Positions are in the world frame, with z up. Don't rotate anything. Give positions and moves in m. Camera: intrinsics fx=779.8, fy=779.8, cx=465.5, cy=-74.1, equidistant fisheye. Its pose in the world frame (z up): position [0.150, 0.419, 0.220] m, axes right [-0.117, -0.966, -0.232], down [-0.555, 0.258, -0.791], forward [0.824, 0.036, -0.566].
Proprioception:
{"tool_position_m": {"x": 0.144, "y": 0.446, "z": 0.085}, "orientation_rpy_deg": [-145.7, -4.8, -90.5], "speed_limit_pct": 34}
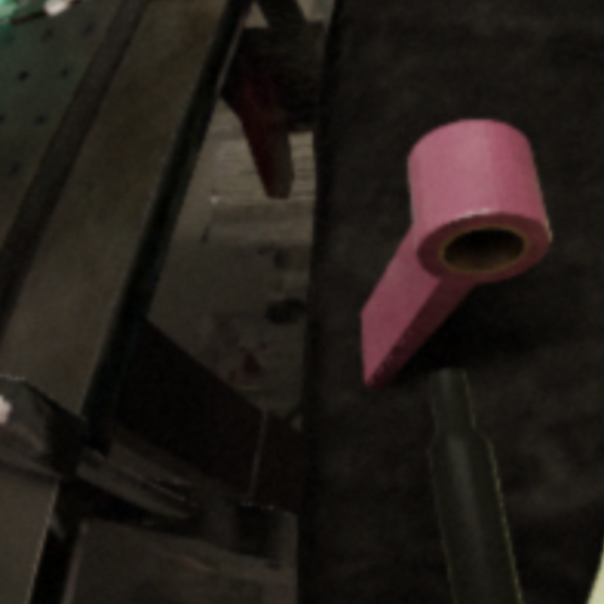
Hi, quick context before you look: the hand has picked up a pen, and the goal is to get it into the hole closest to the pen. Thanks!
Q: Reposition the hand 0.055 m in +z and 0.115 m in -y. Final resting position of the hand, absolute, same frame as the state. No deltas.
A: {"x": 0.144, "y": 0.331, "z": 0.140}

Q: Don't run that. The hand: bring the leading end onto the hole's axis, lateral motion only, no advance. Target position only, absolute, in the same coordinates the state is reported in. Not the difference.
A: {"x": 0.144, "y": 0.437, "z": 0.083}
